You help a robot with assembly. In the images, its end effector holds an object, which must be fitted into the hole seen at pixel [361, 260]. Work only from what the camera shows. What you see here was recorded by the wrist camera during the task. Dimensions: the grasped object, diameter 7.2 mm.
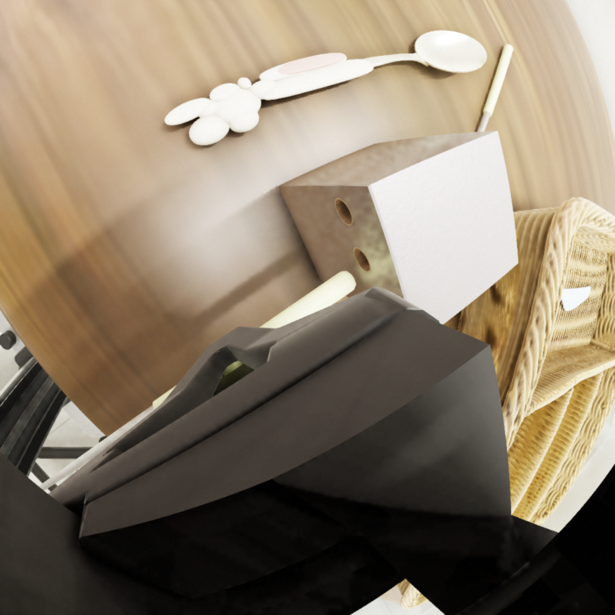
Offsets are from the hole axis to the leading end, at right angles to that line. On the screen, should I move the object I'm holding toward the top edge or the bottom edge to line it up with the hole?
top

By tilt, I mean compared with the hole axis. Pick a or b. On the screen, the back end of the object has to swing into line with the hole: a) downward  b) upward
b

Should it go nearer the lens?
Yes

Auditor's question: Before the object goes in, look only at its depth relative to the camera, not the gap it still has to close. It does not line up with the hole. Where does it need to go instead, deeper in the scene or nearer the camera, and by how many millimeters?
Nearer the camera, 8 mm

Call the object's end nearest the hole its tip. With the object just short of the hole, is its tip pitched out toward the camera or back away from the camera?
Out toward the camera

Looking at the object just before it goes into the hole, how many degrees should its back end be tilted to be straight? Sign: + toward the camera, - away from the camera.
+5.4°

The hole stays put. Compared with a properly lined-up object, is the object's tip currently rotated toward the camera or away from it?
The tip is rotated 5.4° toward the camera.
